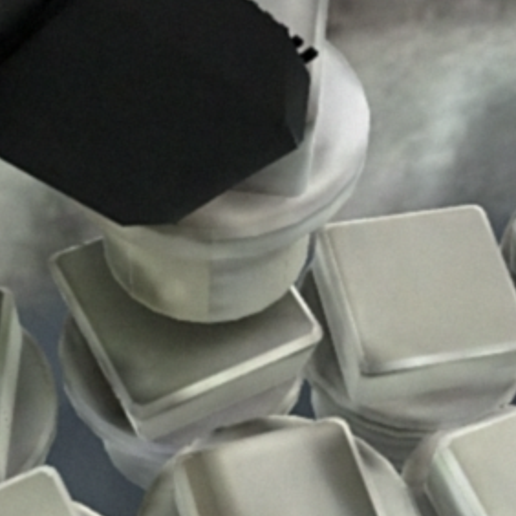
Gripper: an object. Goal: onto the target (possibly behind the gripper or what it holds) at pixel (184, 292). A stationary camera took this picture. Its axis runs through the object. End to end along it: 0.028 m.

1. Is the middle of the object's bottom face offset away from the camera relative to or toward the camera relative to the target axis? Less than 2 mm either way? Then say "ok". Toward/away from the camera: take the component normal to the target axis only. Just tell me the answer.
away

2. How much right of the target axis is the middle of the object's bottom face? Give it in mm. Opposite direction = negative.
2

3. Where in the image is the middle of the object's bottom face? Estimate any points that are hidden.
(206, 243)

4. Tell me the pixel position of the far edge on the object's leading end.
(206, 165)

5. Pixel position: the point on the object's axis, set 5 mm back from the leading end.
(207, 211)

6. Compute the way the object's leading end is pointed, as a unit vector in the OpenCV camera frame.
[-0.10, 0.53, 0.84]

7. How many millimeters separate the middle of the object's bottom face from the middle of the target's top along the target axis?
5 mm

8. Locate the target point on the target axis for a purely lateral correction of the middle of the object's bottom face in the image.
(184, 263)

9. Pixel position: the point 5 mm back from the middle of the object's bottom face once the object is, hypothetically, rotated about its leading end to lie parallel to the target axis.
(207, 211)

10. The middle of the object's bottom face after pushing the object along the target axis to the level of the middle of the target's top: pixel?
(205, 273)
